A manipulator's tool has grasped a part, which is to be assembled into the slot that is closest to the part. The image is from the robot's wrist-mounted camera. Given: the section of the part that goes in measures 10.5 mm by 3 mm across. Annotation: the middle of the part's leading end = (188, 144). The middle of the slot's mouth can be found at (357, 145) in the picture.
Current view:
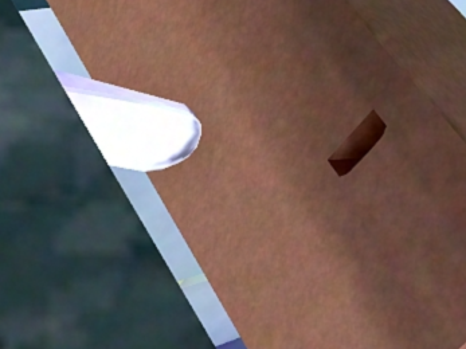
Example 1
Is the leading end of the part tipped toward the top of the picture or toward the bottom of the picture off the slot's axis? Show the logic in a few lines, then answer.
Leading end at (188, 144)
10 mm back along its center line: (134, 134)
If it were straight, that would be at (133, 146)
The difference has a component of 11.8 px toward the top of the picture
At about 8.22 px/mm, that's 11.8 / 8.22 = 1.4 mm
Its tail end leans asin(1.4 / 10) = 8° that way, so its leading end points toward the bottom of the picture
Final answer: down
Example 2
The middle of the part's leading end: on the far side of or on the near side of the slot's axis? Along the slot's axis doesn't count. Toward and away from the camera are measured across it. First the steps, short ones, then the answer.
Leading end at (188, 144), slot at (357, 145)
Gap along the axis ≈ 29.8 mm
Pushed straight in, it lands at (324, 140)
Its miss has a component of 32.6 px to the far side
Scale that way ≈ 5.6 px/mm
Offset = 32.6 / 5.6 = 5.8 mm
Final answer: far side
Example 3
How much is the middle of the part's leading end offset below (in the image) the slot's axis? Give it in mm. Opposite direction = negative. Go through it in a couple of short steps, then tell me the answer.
Leading end at (188, 144), slot at (357, 145)
Gap along the axis ≈ 29.8 mm
Pushed straight in, it lands at (324, 140)
Its miss has a component of 6.1 px toward the top of the picture
Scale that way ≈ 6.89 px/mm
Offset = 6.1 / 6.89 = 0.9 mm
Final answer: -0.9
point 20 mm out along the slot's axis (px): (271, 148)
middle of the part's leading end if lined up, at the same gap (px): (222, 150)
